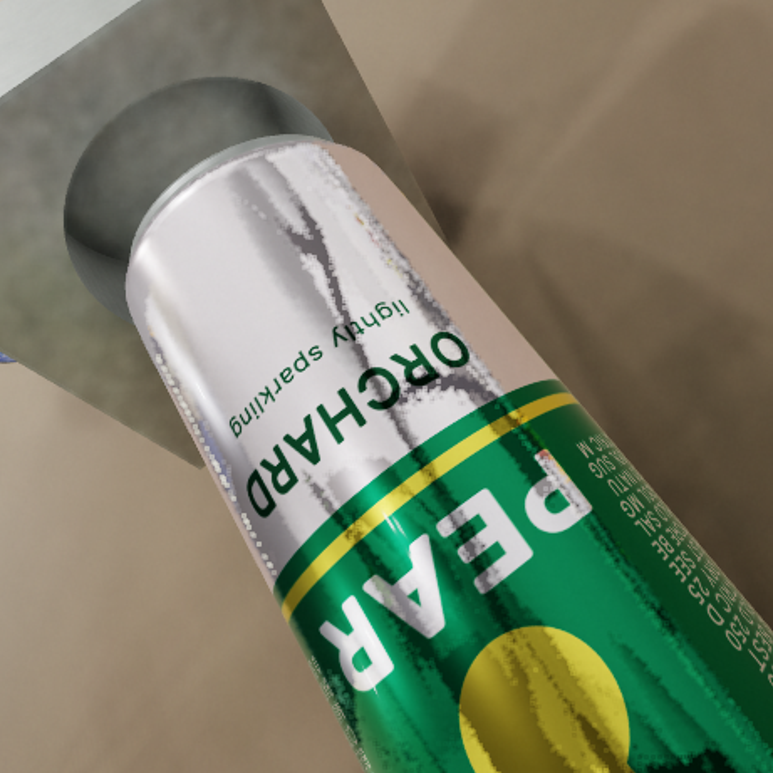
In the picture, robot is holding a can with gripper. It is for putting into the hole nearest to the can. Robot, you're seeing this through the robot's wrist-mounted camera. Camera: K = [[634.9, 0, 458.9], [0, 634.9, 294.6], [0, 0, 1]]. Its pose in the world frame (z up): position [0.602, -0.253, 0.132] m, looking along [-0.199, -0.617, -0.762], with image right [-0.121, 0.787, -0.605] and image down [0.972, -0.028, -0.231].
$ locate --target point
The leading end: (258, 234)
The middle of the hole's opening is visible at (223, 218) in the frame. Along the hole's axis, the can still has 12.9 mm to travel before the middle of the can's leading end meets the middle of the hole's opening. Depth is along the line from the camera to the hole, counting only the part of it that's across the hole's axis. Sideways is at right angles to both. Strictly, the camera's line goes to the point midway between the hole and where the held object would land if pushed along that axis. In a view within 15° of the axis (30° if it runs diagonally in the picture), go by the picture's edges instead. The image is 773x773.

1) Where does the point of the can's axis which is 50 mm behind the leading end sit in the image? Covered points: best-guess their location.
(397, 440)
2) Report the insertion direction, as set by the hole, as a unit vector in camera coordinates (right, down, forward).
[-0.61, -0.48, 0.63]
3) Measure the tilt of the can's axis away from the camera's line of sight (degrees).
52°
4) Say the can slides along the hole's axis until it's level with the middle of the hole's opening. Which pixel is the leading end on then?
(232, 208)
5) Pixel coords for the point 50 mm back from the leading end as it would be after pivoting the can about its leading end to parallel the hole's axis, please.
(399, 380)
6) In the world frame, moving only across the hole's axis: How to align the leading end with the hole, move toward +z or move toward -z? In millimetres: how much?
+z, 0.8 mm
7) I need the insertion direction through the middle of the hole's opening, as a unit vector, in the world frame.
[-0.52, -0.85, 0.00]
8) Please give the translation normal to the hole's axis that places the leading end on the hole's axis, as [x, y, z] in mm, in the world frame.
[2.3, -1.4, 0.8]
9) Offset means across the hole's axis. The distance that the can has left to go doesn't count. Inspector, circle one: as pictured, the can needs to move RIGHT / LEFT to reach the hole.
Left
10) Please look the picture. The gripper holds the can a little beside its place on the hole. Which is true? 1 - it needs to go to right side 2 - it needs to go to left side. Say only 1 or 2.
2
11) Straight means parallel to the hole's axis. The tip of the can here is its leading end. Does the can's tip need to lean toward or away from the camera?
It needs to lean away from the camera.
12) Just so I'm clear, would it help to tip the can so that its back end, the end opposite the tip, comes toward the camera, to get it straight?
Yes
